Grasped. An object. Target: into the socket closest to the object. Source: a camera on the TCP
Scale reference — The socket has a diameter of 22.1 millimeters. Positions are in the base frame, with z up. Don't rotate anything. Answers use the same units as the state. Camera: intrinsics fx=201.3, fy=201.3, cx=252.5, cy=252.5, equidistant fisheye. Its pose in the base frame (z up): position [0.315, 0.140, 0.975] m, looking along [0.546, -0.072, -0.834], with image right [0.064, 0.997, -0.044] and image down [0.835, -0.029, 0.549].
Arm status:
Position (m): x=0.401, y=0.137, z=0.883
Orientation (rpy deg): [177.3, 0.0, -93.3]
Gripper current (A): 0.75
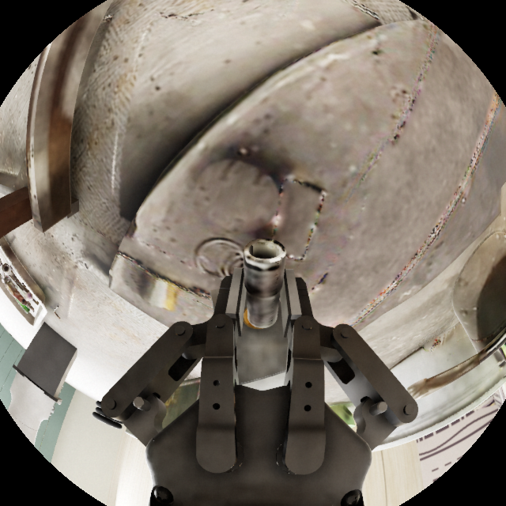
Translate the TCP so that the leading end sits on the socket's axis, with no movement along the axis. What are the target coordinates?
x=0.401, y=0.134, z=0.878

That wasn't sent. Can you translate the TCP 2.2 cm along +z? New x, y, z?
x=0.401, y=0.137, z=0.905

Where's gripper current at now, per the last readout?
0.75 A
